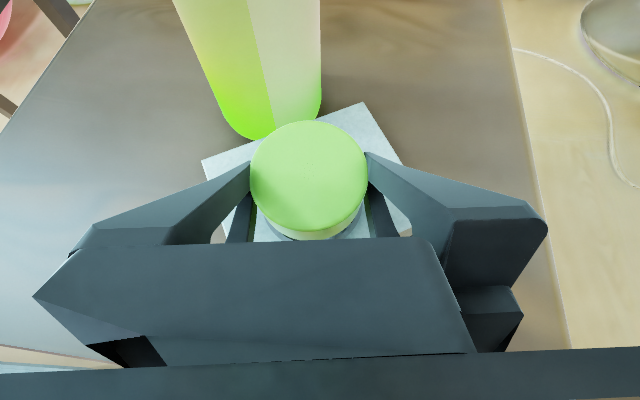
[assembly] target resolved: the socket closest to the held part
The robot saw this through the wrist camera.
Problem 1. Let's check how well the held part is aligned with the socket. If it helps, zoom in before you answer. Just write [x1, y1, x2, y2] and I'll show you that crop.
[200, 90, 410, 300]
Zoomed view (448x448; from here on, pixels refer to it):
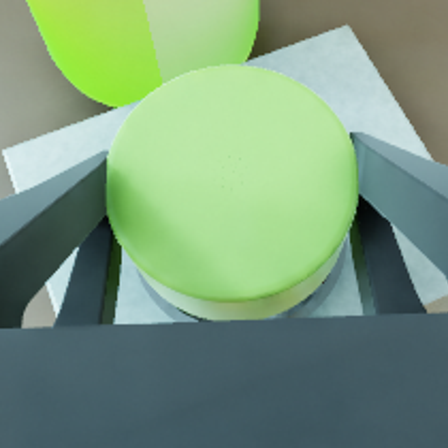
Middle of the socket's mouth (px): (239, 234)
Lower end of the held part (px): (236, 214)
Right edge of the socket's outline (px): (335, 226)
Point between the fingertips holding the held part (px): (232, 168)
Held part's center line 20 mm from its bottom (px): (231, 177)
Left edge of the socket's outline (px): (142, 242)
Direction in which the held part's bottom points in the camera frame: [0.01, 0.31, 0.95]
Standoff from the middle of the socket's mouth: 22.4 mm
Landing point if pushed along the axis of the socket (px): (239, 251)
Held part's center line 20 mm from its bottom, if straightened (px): (232, 170)
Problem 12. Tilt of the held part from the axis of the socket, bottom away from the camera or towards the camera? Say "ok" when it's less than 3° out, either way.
Away
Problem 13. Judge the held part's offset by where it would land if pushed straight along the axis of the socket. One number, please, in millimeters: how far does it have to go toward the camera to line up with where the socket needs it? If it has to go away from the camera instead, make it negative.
-4.6 mm
